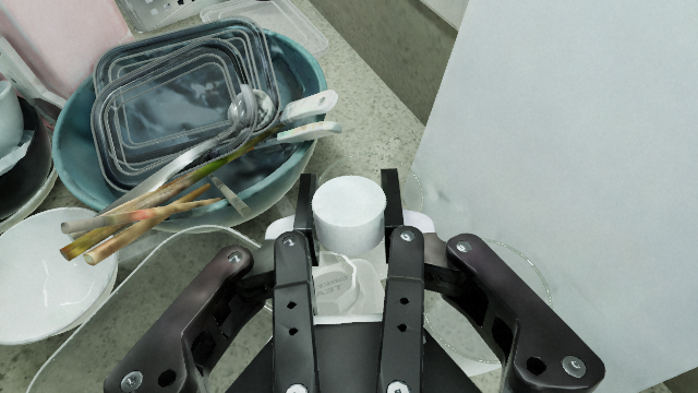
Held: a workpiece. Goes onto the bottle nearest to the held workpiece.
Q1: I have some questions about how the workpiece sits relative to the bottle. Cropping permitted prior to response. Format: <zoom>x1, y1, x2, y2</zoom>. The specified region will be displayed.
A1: <zoom>280, 200, 450, 370</zoom>
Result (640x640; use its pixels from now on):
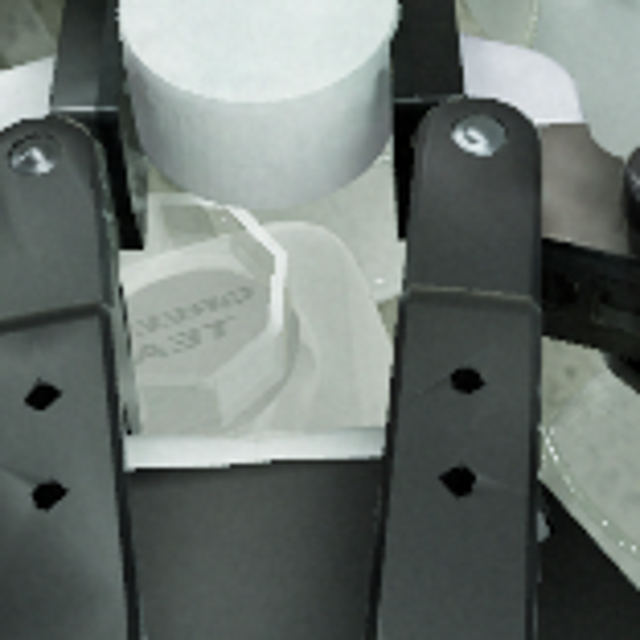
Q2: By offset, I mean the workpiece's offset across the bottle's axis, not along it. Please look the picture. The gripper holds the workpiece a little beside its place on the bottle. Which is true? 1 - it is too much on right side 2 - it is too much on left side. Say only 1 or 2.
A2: 1
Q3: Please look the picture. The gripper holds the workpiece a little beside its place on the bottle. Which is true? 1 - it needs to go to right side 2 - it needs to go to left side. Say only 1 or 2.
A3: 2
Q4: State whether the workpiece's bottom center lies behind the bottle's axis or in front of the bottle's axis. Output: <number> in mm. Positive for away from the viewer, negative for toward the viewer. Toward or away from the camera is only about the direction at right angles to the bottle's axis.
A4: +15.5
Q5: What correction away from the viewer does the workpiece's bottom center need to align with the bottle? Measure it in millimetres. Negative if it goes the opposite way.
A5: -15.5
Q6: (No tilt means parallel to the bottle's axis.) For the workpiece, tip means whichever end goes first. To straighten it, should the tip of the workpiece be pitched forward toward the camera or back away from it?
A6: The tip should be pitched back away from the camera.
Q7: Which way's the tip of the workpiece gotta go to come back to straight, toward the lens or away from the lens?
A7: Away
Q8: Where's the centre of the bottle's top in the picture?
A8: [181, 286]
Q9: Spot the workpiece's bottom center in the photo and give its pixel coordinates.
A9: [265, 103]
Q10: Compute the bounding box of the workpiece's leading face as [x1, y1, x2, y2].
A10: [132, 9, 398, 210]
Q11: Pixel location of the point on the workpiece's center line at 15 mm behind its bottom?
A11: [258, 10]
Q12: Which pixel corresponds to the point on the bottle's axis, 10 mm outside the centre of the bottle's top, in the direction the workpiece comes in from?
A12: [173, 249]
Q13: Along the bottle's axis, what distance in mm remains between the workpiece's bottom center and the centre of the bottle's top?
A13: 11.2 mm
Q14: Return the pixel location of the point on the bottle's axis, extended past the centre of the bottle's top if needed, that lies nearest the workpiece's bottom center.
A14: [172, 244]
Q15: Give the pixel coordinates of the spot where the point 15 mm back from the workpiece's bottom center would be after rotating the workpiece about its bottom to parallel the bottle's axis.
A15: [259, 32]
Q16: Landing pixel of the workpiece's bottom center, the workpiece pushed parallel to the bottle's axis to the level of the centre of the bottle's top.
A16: [269, 151]
